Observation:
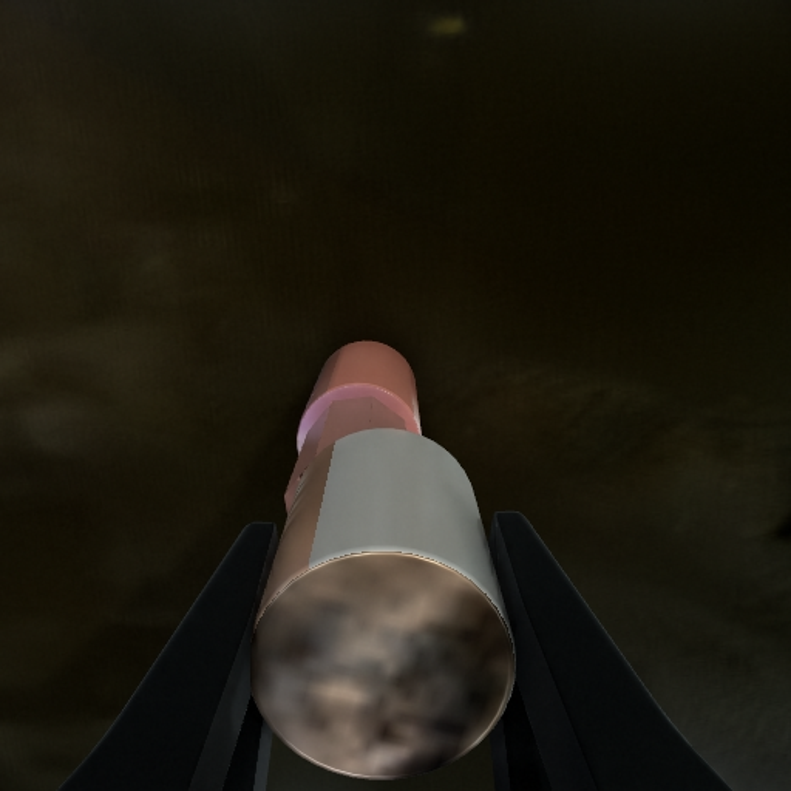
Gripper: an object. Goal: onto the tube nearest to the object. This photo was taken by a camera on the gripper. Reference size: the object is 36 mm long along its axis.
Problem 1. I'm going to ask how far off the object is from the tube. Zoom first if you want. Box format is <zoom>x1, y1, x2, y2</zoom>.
<zoom>160, 300, 650, 790</zoom>
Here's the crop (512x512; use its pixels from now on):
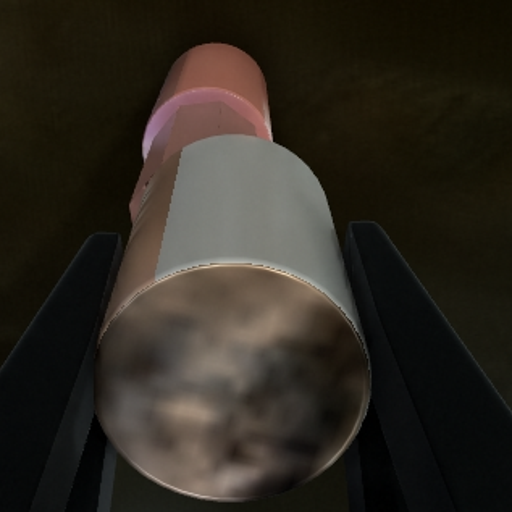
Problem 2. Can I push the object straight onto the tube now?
No. Move the object 5.1 mm to the left and 4.4 mm further from the camera. Then guide it straight on.
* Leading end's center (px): (234, 223)
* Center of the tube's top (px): (197, 221)
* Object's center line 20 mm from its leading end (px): (232, 299)
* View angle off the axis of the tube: 24°
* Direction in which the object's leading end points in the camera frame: [-0.01, -0.27, 0.96]
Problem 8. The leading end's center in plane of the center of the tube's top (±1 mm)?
No
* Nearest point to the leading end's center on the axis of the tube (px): (194, 249)
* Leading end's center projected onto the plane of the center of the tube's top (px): (234, 197)
